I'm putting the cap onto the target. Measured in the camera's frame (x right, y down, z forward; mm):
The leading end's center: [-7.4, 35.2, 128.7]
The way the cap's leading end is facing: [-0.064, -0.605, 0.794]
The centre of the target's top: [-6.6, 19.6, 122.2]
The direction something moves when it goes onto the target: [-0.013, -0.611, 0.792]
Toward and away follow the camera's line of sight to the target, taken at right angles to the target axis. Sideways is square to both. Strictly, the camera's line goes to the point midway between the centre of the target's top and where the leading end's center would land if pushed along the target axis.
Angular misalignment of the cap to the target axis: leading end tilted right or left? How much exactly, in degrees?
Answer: Left, 2.9°

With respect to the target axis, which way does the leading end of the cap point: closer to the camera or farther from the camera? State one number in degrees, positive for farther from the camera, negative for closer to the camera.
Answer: +0.5

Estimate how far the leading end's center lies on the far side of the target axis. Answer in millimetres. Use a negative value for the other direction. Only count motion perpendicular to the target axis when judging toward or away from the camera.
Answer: +16.4
